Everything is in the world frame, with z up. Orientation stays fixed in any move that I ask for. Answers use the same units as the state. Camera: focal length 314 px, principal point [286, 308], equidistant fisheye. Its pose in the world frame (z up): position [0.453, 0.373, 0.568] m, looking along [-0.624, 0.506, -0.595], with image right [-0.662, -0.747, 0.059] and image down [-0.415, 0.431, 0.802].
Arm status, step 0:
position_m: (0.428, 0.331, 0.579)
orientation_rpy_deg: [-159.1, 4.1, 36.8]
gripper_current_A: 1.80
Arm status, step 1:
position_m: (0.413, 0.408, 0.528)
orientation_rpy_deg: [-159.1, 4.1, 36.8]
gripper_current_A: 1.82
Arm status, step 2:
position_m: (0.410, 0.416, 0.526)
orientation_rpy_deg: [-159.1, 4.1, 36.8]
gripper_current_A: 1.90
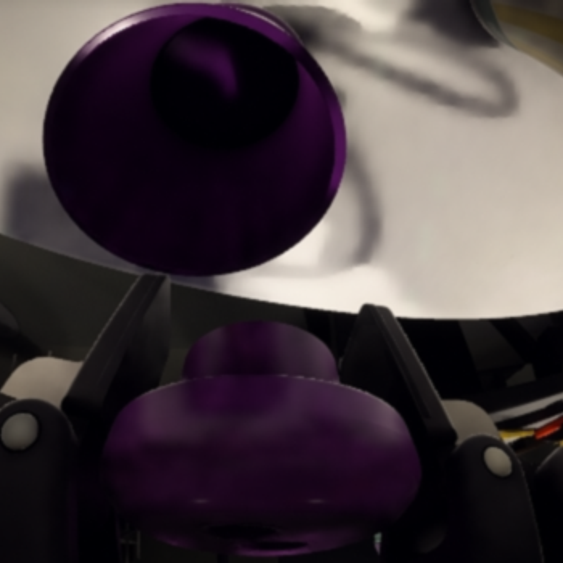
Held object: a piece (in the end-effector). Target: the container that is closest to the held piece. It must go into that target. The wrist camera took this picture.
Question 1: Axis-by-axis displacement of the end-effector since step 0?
(-0.018, 0.085, -0.053)

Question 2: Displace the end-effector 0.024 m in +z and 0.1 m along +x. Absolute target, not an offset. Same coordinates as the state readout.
(0.510, 0.416, 0.550)

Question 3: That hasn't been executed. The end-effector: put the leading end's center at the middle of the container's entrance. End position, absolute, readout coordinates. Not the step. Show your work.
Now at (0.410, 0.416, 0.526)
Move by (0.032, -0.018, -0.013)
x: 0.410 + 0.032 = 0.442
y: 0.416 - 0.018 = 0.398
z: 0.526 - 0.013 = 0.513
Answer: (0.442, 0.398, 0.513)
